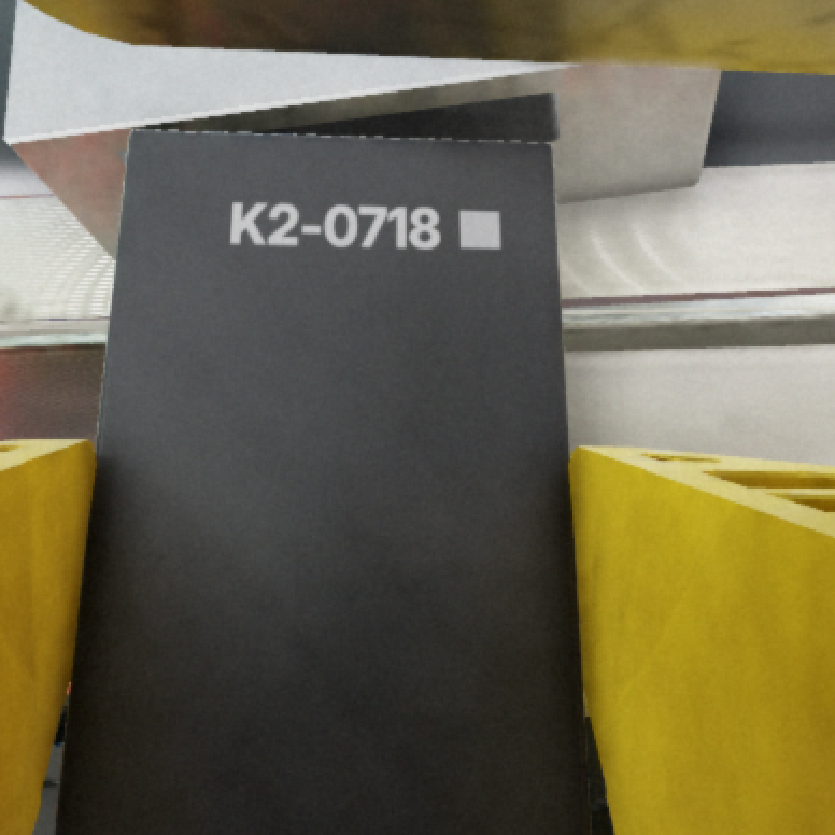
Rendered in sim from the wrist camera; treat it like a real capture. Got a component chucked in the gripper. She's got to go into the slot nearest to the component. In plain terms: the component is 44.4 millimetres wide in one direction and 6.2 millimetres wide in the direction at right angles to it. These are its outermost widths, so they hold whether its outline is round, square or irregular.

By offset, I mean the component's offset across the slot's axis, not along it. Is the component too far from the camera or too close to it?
Too close to the camera, by 5.1 mm.
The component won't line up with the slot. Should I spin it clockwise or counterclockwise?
Spin it 12° counterclockwise.
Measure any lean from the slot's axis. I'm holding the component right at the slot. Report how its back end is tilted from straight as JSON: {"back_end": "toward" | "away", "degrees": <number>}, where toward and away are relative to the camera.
{"back_end": "away", "degrees": 3}
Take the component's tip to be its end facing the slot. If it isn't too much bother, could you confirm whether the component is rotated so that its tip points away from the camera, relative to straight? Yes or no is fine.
No
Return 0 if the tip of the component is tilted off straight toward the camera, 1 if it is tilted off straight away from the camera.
0
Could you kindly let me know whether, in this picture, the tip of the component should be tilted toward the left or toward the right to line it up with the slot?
The tip should be tilted toward the left.
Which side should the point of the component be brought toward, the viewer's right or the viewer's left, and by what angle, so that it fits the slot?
The viewer's left, 4°
